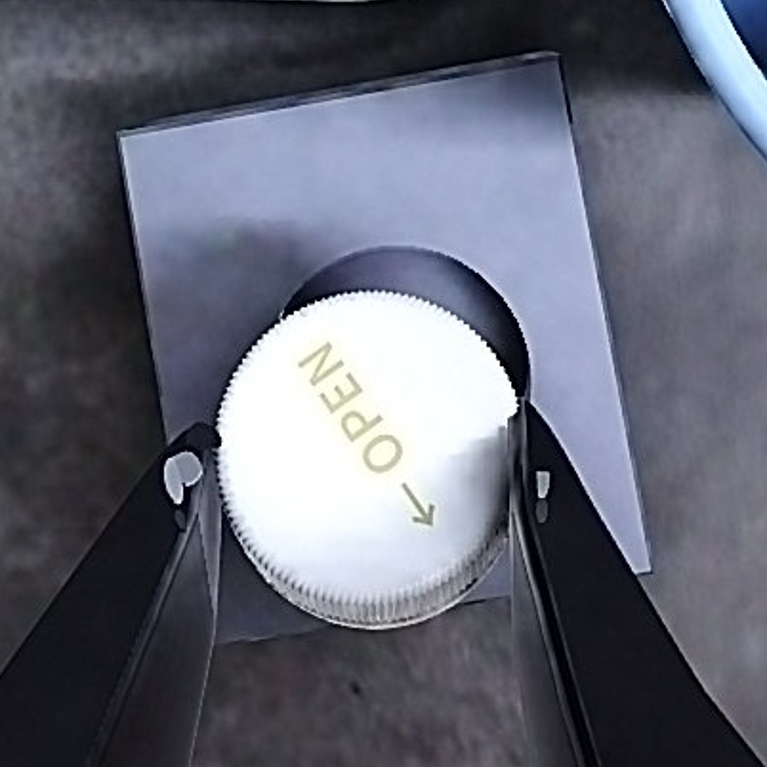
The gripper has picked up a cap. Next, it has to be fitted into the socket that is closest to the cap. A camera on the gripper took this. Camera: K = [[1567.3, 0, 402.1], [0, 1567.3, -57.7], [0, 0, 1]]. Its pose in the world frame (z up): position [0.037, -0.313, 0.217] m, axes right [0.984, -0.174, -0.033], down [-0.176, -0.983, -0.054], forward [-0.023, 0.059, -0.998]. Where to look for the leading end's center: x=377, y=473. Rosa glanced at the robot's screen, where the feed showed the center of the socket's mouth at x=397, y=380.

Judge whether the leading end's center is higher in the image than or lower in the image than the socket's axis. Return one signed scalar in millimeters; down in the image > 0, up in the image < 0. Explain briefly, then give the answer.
Leading end at x=377, y=473, socket at x=397, y=380
Gap along the axis ≈ 21.7 mm
Pushed straight in, it lands at x=386, y=421
Its miss has a component of 40.5 px down in the image
Scale that way ≈ 8.62 px/mm
Offset = 40.5 / 8.62 = 4.7 mm
So: +4.7

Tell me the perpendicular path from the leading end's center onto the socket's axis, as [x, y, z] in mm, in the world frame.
[2.1, 4.4, 0.0]

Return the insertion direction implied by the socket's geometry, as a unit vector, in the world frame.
[0.00, 0.00, -1.00]

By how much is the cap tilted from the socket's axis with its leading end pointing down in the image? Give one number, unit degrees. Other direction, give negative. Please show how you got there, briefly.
Leading end at x=377, y=473
10 mm back along its center line: x=370, y=450
If it were straight, that would be at x=372, y=502
The difference has a component of 48.5 px up in the image
At about 10.4 px/mm, that's 48.5 / 10.4 = 4.7 mm
Its back end leans asin(4.7 / 10) = 28° that way, so its leading end points down in the image
So: +28

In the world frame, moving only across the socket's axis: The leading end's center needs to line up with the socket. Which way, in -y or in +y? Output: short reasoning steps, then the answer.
Move right ≈ 1.3 mm, along [0.98, -0.17, 0.00]
Move down in the image ≈ -4.7 mm, along [-0.17, -0.98, 0.00]
y: 1.3 × -0.17 + -4.7 × -0.98 = 4.4 mm
So: +y

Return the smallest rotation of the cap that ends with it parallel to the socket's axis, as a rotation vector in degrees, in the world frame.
[28, -4, 0]
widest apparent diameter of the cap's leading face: 299 px
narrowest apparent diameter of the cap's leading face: 286 px
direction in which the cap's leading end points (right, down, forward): [0.05, 0.51, 0.86]
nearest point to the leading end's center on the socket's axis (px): x=389, y=427
